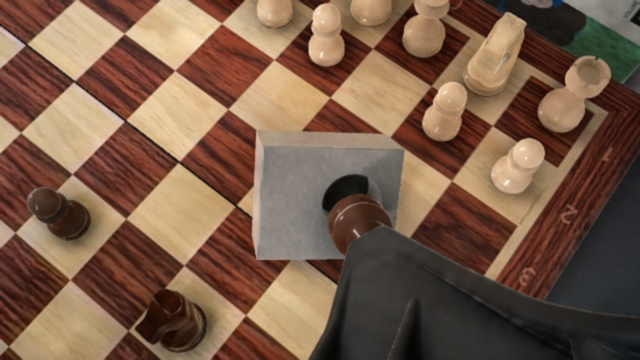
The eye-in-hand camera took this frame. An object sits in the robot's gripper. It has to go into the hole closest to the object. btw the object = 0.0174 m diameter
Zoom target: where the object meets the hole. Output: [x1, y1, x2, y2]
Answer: [290, 140, 430, 280]
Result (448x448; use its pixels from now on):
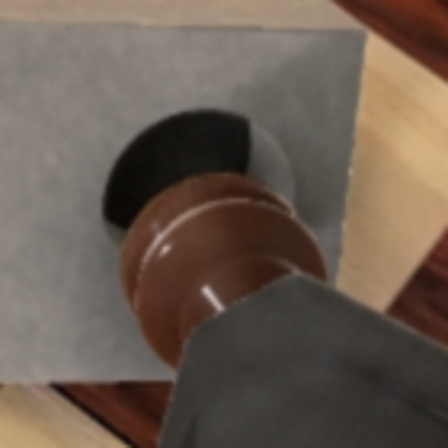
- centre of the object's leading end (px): (210, 258)
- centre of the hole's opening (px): (199, 203)
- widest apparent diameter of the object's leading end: 190 px
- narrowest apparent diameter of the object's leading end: 161 px
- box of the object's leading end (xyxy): [118, 172, 301, 342]
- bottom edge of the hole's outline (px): (197, 294)
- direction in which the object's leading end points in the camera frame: [-0.23, -0.39, 0.89]
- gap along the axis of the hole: 10.5 mm
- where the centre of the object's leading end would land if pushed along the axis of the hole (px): (184, 218)
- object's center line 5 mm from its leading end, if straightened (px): (224, 279)

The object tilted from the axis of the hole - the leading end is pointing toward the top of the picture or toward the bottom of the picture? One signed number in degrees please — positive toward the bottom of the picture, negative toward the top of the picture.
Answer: -6

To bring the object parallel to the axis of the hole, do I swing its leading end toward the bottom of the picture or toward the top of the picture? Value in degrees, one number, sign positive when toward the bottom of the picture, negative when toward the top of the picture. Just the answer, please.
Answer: 6

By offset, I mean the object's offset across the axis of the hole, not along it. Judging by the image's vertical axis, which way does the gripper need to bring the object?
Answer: Up
